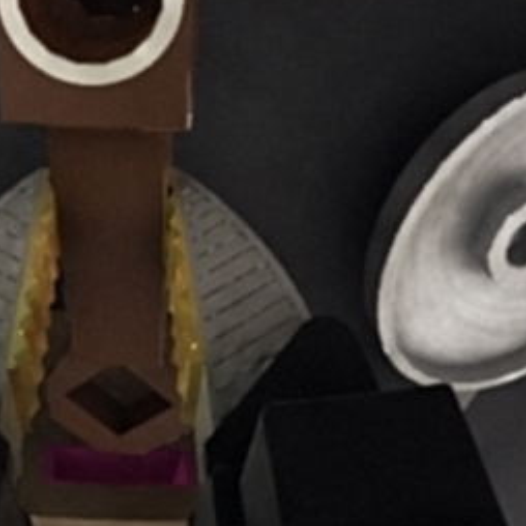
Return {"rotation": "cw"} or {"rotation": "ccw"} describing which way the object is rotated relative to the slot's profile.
{"rotation": "cw"}
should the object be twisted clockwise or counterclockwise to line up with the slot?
counterclockwise
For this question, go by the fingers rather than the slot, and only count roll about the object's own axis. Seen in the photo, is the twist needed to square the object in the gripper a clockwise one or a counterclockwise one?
It's a counterclockwise twist.
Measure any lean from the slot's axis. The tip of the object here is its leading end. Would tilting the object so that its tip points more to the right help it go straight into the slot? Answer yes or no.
no
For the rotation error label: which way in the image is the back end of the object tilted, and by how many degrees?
Left, 7°
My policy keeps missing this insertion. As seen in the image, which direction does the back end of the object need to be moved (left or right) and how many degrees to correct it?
Right, 7 degrees
